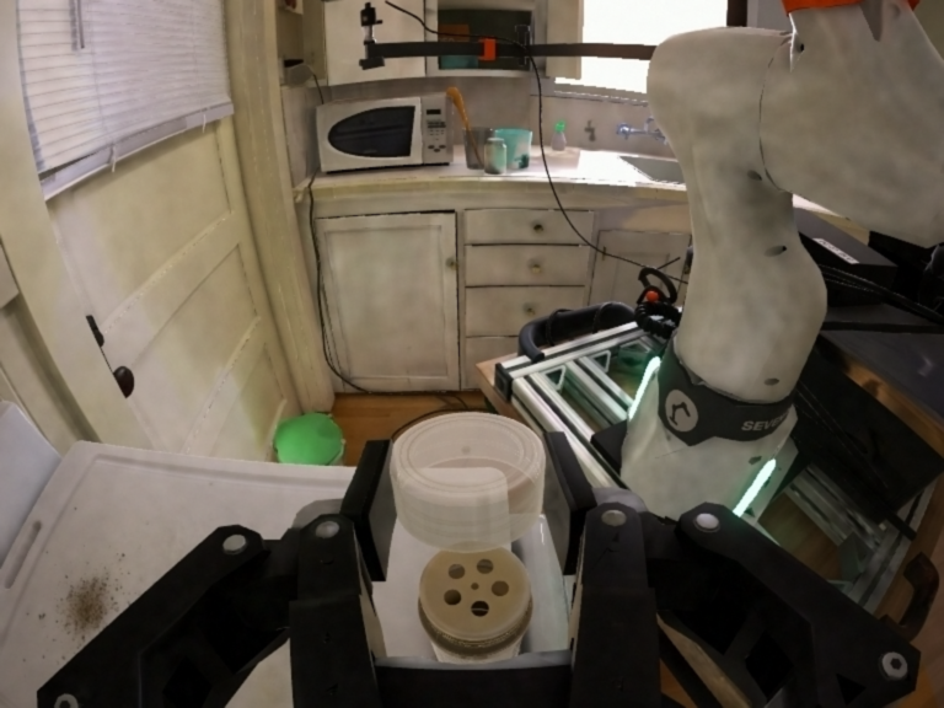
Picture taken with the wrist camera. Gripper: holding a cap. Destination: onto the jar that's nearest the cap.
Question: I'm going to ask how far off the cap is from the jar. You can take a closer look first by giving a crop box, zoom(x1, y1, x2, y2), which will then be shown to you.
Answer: zoom(340, 370, 650, 680)
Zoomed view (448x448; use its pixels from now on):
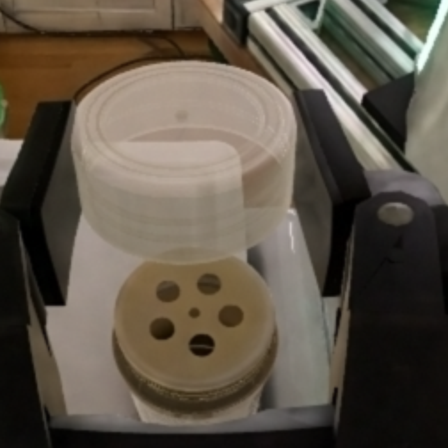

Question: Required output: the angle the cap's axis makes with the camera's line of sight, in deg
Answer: 49 degrees

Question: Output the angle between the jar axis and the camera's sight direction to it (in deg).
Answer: 23 degrees

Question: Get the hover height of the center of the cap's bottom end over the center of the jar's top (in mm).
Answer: 38 mm

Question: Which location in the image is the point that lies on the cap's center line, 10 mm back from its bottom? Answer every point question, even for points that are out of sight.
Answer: (183, 148)

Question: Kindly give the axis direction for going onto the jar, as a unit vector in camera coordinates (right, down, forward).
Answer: [0.02, 0.81, 0.59]

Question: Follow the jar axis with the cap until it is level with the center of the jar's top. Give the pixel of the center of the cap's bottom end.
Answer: (189, 270)

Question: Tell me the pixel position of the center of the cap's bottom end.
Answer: (185, 186)

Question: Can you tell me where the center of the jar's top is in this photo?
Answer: (194, 312)

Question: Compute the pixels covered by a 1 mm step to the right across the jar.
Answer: 4.1

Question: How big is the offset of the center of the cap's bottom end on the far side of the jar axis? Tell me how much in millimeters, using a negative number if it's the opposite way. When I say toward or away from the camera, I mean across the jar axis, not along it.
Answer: 12

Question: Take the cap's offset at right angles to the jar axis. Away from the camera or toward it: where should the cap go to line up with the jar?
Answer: Toward it

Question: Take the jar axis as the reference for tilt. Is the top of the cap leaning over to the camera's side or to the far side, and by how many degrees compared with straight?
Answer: To the far side, 14 degrees.

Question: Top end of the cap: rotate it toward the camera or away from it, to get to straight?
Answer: Toward

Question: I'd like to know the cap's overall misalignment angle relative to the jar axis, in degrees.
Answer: 14 degrees
